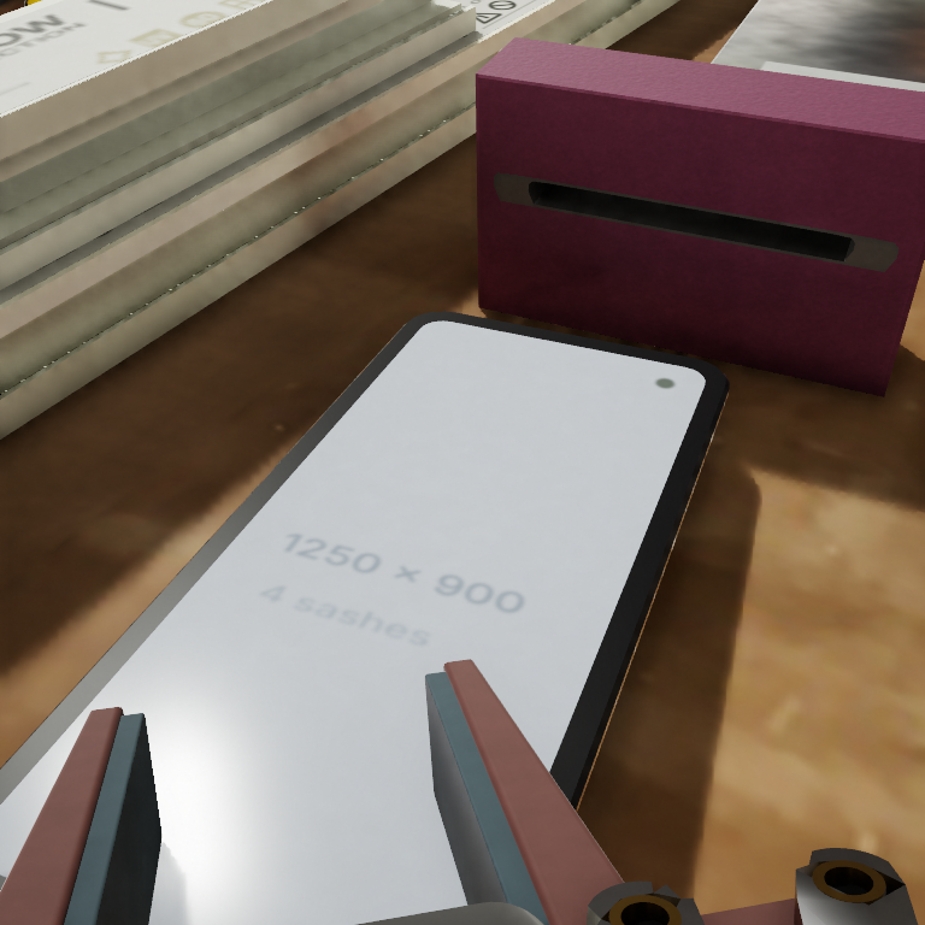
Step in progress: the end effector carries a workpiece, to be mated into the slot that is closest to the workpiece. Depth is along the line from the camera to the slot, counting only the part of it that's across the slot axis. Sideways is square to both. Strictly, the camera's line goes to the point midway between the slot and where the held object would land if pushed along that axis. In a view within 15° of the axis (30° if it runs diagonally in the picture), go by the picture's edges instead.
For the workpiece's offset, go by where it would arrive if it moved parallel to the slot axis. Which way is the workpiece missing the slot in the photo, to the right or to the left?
It's missing it to the left.
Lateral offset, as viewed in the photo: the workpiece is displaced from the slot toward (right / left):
Left
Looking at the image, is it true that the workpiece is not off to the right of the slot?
Yes
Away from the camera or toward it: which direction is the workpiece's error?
Away from the camera.
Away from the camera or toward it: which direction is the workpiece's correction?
Toward the camera.
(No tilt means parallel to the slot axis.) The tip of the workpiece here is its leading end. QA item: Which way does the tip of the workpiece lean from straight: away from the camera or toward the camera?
The tip leans 6° away from the camera.
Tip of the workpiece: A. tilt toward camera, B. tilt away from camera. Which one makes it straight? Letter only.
A
